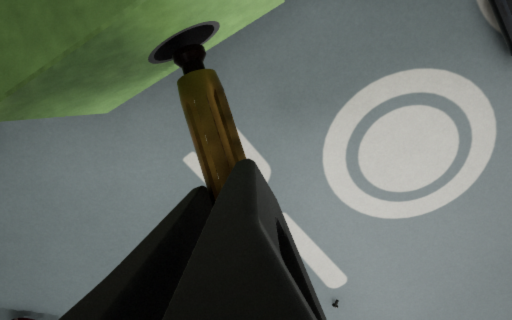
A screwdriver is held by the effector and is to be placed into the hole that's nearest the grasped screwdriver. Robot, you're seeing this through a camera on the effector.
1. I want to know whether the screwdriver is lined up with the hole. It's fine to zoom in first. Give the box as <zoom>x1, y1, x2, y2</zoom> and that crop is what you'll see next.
<zoom>70, 0, 300, 230</zoom>
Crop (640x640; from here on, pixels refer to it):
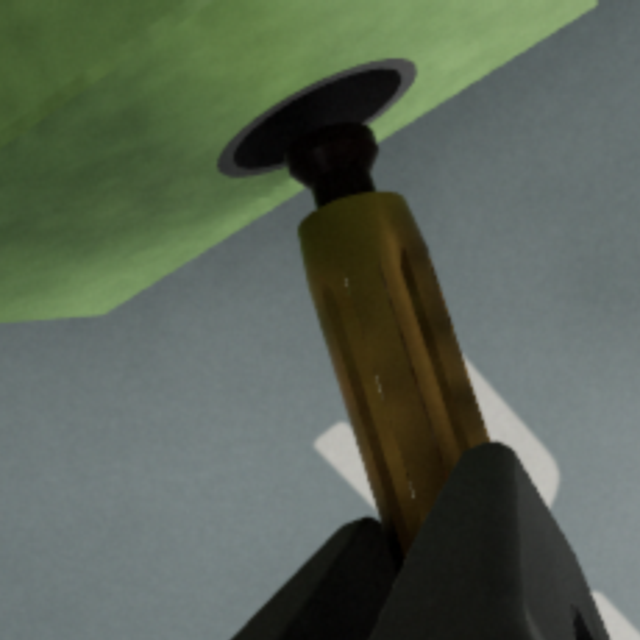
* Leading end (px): x=328, y=143
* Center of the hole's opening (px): x=318, y=120
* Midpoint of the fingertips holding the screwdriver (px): x=457, y=539
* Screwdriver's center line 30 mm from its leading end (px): x=434, y=473
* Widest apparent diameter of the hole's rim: 188 px
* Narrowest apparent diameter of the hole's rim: 55 px
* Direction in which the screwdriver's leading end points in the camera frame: [-0.31, -0.94, 0.15]
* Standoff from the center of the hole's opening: 2.2 mm
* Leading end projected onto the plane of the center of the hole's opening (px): x=316, y=120
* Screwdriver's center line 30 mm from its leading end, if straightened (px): x=494, y=451

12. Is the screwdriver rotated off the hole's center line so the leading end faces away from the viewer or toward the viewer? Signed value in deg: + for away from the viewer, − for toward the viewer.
10

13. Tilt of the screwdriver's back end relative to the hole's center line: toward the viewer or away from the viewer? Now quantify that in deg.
Toward, 10°
